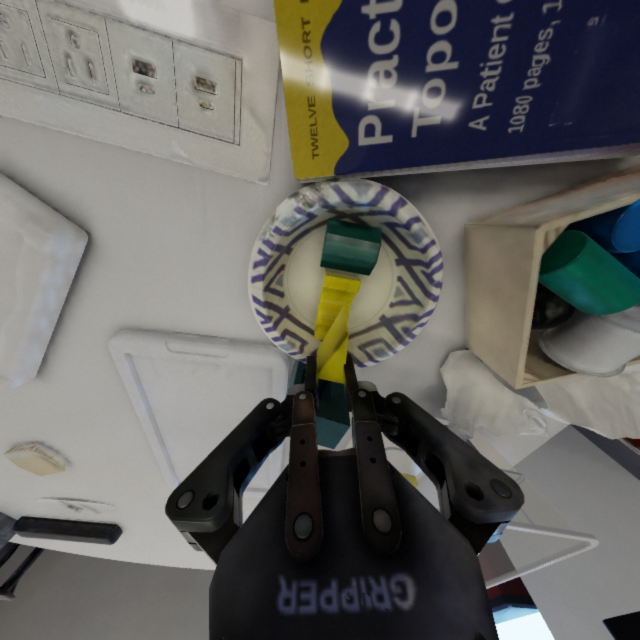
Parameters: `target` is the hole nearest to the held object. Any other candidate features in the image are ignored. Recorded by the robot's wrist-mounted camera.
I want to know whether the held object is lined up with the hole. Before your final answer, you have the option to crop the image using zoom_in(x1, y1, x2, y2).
zoom_in(250, 270, 430, 450)
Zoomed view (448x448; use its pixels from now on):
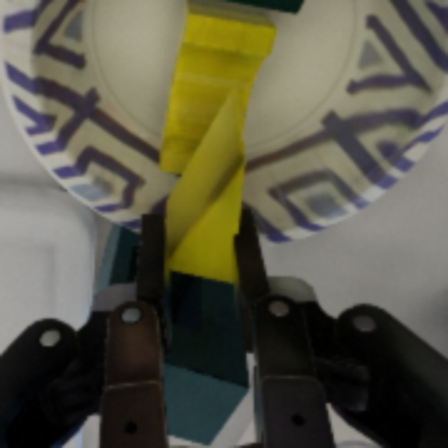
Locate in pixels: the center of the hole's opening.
[165, 285]
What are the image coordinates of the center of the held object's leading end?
[198, 240]
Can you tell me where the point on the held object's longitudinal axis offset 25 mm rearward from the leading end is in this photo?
[227, 200]
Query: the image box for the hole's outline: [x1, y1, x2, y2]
[122, 244, 202, 332]
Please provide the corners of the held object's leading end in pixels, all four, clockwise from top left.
[165, 200], [228, 215], [233, 284], [162, 269]
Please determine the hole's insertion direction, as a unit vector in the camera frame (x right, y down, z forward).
[-0.36, 0.83, 0.42]
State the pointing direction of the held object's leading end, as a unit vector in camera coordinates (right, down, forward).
[-0.35, 0.68, 0.65]
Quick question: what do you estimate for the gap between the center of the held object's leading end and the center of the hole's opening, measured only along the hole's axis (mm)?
18.3
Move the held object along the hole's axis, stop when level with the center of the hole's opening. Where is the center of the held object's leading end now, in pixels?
[179, 276]
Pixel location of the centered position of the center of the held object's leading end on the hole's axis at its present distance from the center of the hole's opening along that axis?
[184, 248]
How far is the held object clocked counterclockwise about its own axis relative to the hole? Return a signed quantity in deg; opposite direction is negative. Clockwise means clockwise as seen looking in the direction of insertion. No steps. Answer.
+7
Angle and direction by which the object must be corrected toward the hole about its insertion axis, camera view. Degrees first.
7° clockwise
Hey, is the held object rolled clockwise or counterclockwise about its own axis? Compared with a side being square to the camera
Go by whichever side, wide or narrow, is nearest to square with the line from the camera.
Counterclockwise
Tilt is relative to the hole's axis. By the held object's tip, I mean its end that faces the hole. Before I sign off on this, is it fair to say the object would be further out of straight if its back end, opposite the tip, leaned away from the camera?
No
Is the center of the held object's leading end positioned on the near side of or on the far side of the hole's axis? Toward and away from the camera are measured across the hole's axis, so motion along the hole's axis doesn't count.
Far side
